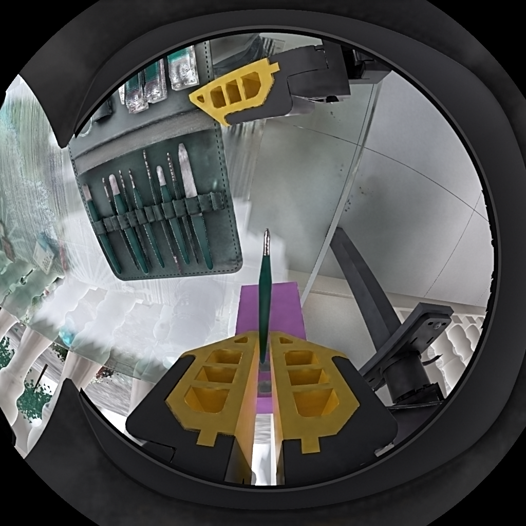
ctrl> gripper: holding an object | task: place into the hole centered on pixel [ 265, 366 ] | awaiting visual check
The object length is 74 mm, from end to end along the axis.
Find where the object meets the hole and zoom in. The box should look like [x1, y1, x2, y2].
[210, 320, 310, 420]
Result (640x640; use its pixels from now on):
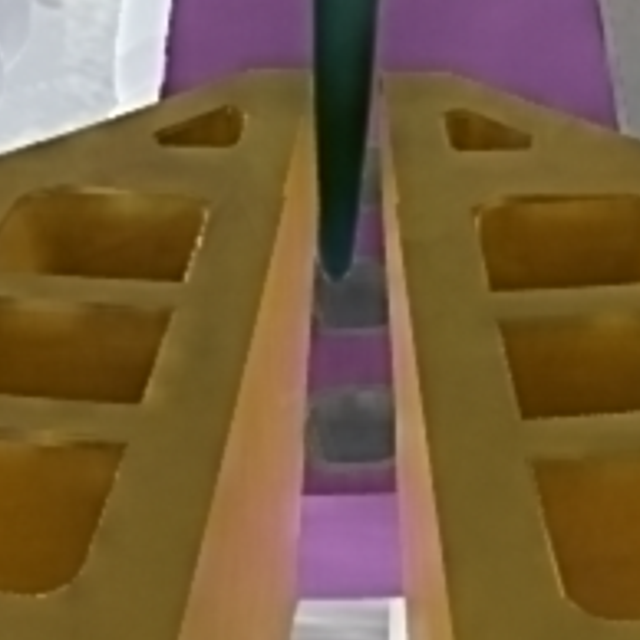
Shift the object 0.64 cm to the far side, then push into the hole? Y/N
No. Swing the object's tail end 8 deg left and 3 deg to the near side, pivoting on its leading end. Then make that move, and guide it straight in.
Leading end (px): (335, 275)
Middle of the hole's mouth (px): (356, 295)
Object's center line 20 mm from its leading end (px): (341, 129)
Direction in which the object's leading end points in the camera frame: [-0.03, 0.86, 0.50]
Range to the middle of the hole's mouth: 13.4 cm
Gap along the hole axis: 1.60 cm
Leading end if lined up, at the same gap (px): (339, 210)
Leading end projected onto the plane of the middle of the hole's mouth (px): (353, 355)
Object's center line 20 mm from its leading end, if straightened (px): (306, 144)
